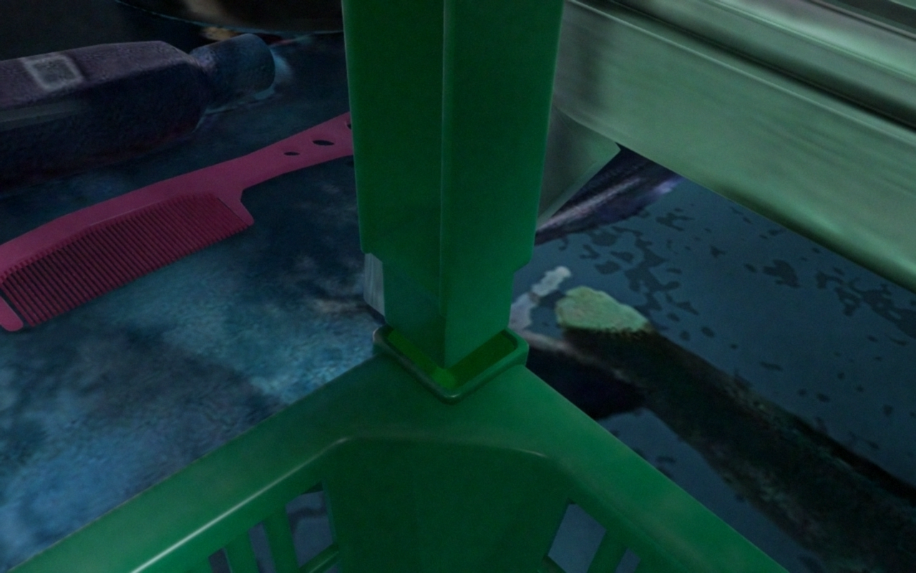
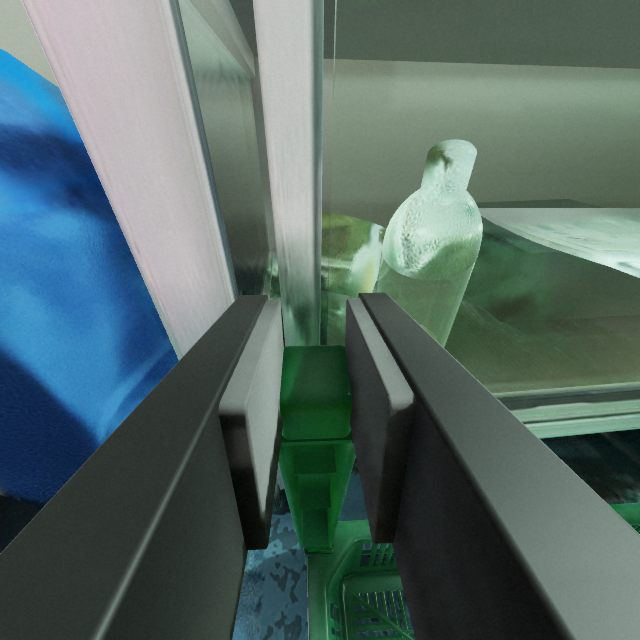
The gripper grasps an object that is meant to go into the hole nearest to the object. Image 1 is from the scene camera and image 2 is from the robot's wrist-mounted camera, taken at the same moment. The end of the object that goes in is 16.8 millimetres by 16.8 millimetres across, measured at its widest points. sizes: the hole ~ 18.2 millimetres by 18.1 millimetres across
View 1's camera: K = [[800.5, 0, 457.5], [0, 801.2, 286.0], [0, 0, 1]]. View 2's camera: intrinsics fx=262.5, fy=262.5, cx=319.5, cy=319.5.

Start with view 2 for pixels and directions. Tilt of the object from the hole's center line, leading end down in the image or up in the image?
Up
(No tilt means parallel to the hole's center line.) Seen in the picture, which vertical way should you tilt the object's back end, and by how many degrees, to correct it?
Up, 6.1°
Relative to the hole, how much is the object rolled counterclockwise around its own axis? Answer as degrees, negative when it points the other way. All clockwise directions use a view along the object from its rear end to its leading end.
-0.8
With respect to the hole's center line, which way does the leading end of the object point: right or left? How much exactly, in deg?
0.3° left
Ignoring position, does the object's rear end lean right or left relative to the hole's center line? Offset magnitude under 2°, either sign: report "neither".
neither
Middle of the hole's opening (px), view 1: (451, 338)
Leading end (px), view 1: (446, 324)
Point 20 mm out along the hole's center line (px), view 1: (463, 251)
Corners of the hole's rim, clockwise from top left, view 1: (381, 332), (453, 291), (522, 343), (450, 391)
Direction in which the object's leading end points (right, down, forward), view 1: [-0.03, 0.71, 0.70]
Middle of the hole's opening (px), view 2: (318, 534)
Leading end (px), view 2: (315, 533)
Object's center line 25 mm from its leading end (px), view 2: (315, 526)
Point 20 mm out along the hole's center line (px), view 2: (318, 525)
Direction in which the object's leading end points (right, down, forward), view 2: [-0.01, 0.74, 0.67]
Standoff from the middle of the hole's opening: 1 mm
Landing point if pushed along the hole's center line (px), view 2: (315, 534)
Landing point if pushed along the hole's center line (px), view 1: (446, 330)
